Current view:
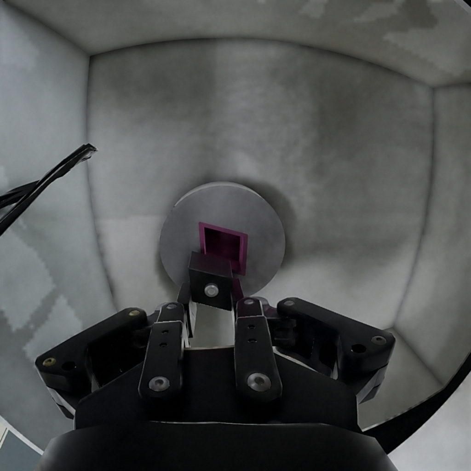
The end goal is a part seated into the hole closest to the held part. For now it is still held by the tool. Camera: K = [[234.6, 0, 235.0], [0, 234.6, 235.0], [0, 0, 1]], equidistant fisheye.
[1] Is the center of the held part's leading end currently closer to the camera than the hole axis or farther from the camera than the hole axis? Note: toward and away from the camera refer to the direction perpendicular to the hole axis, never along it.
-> Farther

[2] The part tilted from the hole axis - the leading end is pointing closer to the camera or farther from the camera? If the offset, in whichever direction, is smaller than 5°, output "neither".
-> neither

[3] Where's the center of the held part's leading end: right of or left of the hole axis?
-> Left

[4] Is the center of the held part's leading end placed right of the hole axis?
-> No

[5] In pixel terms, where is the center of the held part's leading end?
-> (210, 271)

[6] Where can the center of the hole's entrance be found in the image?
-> (223, 250)

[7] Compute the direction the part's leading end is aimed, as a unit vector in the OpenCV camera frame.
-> [-0.09, -0.32, 0.94]

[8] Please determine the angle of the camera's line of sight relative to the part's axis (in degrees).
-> 27.8

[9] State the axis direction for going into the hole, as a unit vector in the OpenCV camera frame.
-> [-0.09, -0.34, 0.94]

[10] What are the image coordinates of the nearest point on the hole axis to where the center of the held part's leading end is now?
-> (223, 252)

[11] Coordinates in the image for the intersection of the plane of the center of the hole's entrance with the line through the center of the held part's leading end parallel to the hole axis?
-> (210, 268)

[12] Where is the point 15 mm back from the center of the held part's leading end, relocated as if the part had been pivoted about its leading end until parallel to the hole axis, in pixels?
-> (210, 283)
